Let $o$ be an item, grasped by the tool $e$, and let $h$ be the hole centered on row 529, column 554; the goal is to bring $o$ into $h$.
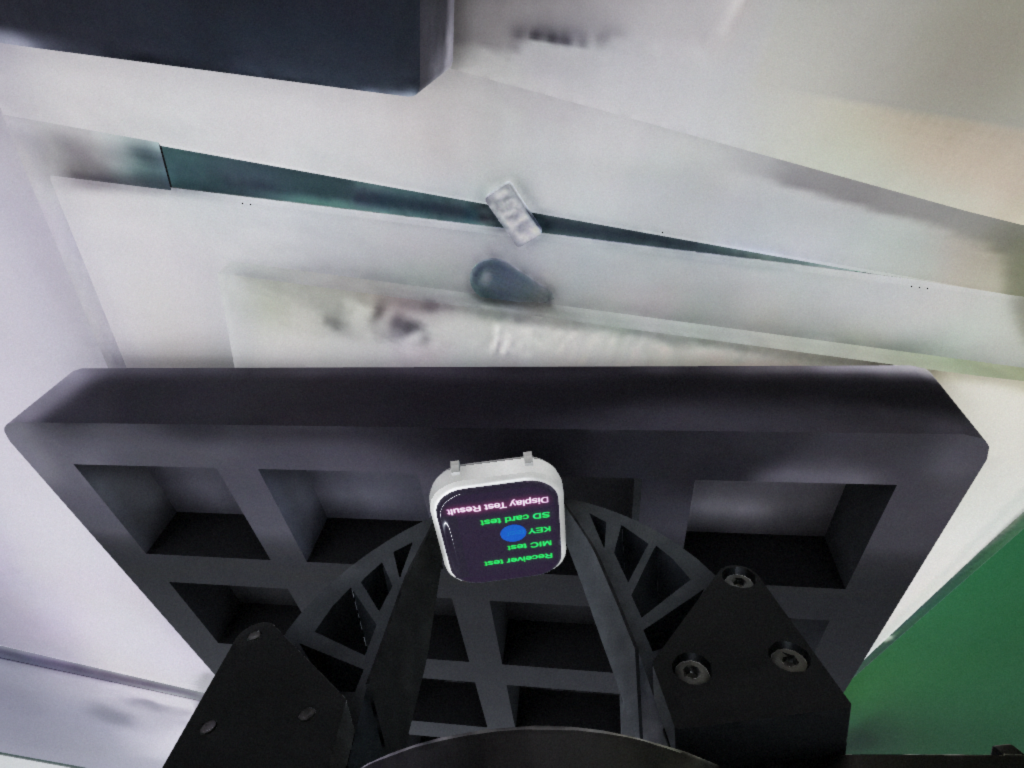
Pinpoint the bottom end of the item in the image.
(499, 505)

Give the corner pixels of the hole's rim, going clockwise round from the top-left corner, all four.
(462, 473), (643, 477), (634, 578), (482, 571)

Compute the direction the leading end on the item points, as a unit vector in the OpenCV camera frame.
[-0.09, -0.59, 0.80]

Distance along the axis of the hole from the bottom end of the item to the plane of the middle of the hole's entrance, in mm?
12 mm

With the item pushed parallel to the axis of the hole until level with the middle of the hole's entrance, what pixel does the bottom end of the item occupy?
(504, 475)

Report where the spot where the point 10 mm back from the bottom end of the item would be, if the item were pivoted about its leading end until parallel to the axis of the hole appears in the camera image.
(494, 533)

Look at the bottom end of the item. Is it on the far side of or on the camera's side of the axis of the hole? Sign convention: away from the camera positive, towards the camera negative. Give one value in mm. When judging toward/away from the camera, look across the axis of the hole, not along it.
-24

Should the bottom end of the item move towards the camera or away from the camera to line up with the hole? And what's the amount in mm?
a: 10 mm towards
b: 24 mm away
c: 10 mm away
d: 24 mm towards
b

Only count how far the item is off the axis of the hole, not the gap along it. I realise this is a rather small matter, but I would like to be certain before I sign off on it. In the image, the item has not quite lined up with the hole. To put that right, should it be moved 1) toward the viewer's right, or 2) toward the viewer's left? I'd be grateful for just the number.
1

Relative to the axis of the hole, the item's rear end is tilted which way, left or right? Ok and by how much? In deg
12 deg right

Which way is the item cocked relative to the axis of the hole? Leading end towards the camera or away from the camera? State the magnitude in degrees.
2 deg away

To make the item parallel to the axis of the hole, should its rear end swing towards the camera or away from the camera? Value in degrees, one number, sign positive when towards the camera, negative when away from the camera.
-2
